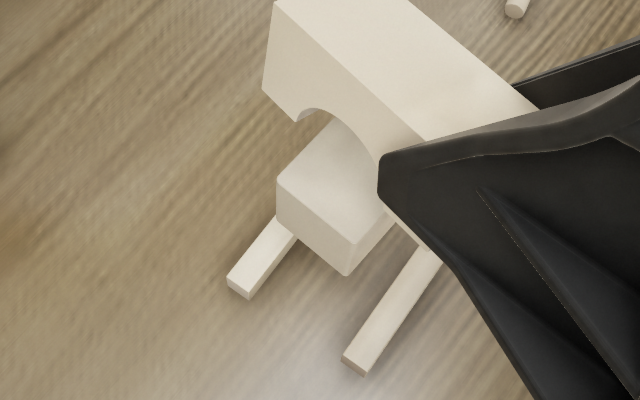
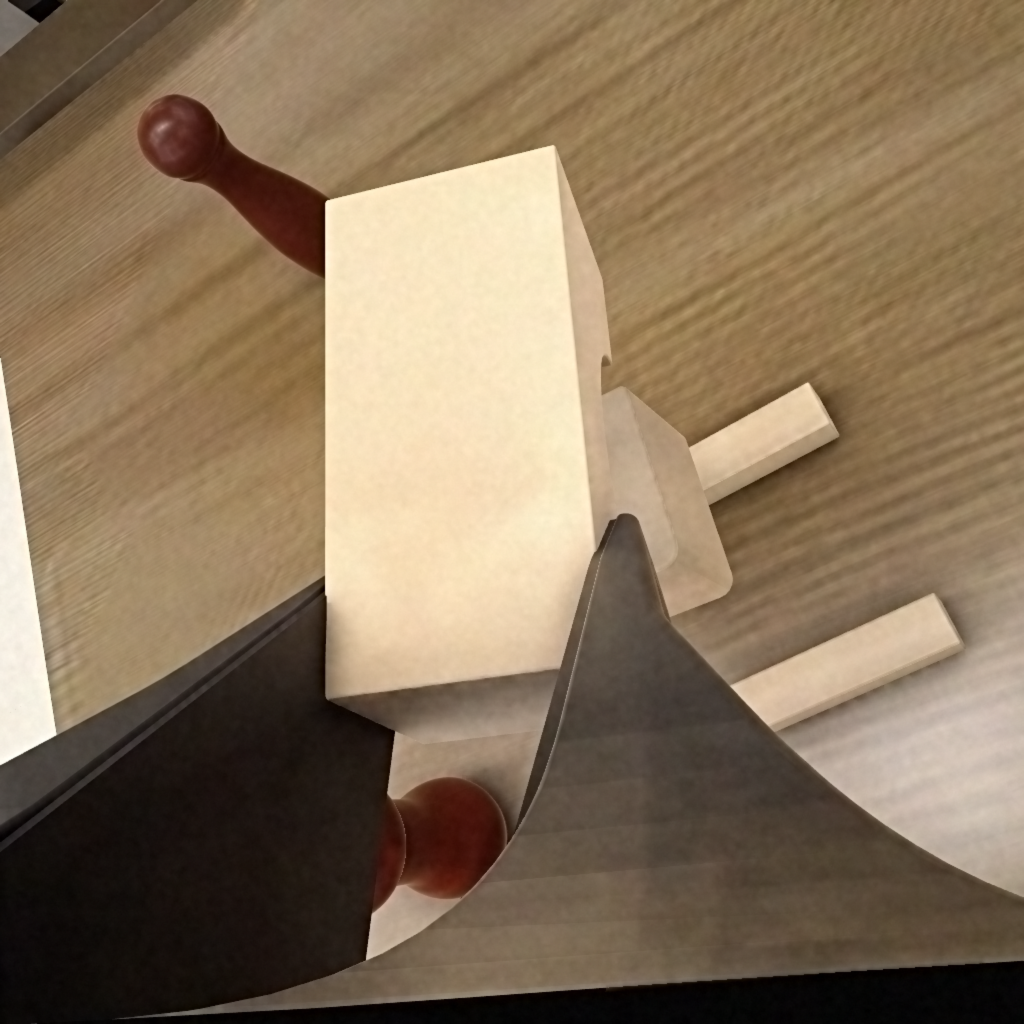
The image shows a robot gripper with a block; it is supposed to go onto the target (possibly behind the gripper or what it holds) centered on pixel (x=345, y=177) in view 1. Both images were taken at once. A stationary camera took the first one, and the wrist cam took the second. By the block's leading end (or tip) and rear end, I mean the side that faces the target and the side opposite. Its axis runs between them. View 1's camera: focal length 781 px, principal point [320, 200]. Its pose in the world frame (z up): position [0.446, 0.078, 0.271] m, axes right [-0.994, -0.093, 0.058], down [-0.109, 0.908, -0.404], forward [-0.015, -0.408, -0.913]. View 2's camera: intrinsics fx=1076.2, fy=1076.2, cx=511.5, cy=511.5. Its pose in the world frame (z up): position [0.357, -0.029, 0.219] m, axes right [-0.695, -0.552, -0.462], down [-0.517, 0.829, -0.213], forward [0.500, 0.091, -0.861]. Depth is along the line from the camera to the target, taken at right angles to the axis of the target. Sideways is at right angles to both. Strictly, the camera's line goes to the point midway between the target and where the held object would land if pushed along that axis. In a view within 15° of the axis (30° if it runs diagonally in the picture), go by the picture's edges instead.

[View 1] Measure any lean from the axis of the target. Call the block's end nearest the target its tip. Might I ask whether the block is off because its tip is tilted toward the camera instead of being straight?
Yes

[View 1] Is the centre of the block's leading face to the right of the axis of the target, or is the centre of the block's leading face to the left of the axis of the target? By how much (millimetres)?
Right, 7 mm

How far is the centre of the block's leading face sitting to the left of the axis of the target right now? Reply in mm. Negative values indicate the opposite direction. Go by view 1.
-7

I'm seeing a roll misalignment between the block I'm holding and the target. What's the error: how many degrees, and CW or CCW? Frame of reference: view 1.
10° CW

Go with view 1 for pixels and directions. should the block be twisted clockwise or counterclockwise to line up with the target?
counterclockwise

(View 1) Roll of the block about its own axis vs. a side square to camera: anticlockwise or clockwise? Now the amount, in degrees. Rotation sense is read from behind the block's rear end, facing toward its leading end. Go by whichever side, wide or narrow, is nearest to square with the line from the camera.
Clockwise, 32°

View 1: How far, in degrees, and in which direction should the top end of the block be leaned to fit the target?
3° to the left

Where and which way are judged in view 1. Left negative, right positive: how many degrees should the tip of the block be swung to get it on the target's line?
3°

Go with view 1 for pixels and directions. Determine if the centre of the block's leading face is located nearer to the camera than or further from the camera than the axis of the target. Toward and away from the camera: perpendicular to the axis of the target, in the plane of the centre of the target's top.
Nearer
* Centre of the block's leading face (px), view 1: [380, 141]
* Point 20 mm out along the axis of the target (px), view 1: [351, 145]
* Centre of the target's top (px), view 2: [572, 504]
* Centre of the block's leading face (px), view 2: [518, 498]
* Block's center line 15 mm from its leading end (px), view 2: [485, 452]
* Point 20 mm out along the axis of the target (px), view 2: [513, 473]
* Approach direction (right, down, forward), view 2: [0.46, 0.21, 0.86]
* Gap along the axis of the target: 27 mm
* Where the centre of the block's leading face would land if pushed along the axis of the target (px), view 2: [598, 537]
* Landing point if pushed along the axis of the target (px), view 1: [368, 185]

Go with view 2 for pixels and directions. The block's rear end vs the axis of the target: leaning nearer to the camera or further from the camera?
Nearer

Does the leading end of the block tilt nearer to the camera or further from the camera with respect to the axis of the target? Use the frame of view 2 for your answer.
Further
